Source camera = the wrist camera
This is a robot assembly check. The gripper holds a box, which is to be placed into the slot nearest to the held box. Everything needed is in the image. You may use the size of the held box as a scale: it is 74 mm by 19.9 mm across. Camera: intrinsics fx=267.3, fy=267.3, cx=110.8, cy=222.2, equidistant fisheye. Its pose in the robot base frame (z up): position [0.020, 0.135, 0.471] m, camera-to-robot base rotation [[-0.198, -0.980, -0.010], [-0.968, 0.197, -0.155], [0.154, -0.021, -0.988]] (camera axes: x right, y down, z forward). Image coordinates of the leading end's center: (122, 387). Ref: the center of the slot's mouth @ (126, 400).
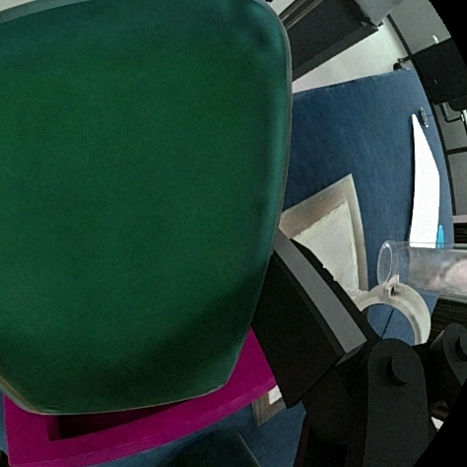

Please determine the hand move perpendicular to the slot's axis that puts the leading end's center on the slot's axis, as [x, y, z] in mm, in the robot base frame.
[1.1, 0.1, -1.9]
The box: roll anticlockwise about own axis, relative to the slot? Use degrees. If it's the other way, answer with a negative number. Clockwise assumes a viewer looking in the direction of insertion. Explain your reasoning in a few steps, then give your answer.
Across its leading end, its midline runs from (40, 393) to (207, 371)
Matched to the slot, that would run from (40, 408) to (201, 357)
So it's rolled about 12° clockwise
So: -12
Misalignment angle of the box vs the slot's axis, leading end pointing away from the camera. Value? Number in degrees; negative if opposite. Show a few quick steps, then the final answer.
Leading end at (122, 387)
50 mm back along its center line: (95, 306)
If it were straight, that would be at (97, 307)
The difference has a component of 2.2 px further from the camera
At about 3.14 px/mm, that's 2.2 / 3.14 = 0.7 mm
Its back end leans asin(0.7 / 50) = 1° that way, so its leading end points nearer to the camera
So: -1
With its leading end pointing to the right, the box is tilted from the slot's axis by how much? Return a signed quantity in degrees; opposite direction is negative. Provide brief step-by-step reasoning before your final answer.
Leading end at (122, 387)
50 mm back along its center line: (95, 306)
If it were straight, that would be at (97, 307)
The difference has a component of 2.2 px to the left
At about 4.22 px/mm, that's 2.2 / 4.22 = 0.5 mm
Its back end leans asin(0.5 / 50) = 1° that way, so its leading end points to the right
So: 1
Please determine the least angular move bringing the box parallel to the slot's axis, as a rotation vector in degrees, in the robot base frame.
[0, -1, -1]
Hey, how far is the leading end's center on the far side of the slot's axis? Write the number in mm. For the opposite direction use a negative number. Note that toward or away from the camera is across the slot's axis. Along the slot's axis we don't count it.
-2.2
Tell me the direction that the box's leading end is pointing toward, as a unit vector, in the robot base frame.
[-0.86, -0.07, -0.50]
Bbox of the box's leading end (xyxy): [38, 350, 214, 415]
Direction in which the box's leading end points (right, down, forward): [0.16, 0.84, 0.52]
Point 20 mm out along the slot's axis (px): (121, 383)
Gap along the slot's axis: 21.1 mm
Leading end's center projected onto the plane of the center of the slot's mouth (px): (128, 404)
